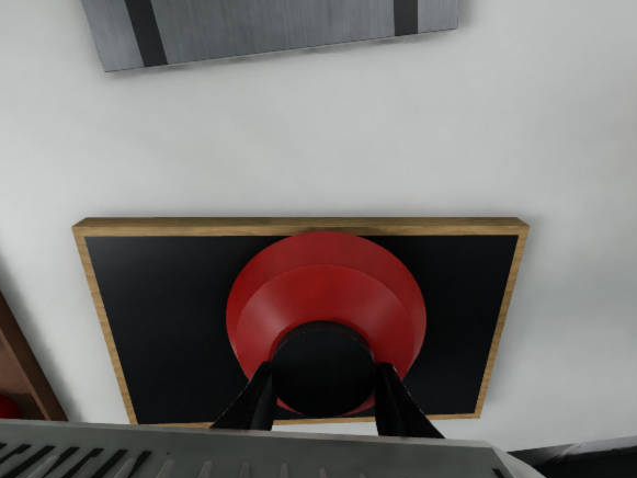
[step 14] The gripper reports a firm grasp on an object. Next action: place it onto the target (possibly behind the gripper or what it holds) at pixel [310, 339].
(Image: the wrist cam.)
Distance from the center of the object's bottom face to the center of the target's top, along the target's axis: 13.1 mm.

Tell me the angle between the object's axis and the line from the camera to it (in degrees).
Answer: 32°
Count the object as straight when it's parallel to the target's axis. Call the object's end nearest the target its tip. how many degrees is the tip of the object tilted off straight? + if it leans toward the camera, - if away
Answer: -5°
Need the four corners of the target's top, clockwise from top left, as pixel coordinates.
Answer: (69, 226), (531, 225), (480, 419), (131, 431)
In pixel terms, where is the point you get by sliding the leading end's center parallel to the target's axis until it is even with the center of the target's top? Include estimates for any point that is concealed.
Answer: (324, 312)
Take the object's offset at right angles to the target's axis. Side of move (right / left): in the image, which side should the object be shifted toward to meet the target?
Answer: Left
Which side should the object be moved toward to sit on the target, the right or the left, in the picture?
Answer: left
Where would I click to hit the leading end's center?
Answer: (325, 326)
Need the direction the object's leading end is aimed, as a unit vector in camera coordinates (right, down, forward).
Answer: [0.01, -0.35, 0.94]
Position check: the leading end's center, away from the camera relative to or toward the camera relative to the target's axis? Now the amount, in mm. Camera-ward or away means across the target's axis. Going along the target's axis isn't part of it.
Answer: toward, 18.0 mm
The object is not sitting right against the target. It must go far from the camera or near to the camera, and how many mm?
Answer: Far from the camera, by 18.0 mm.
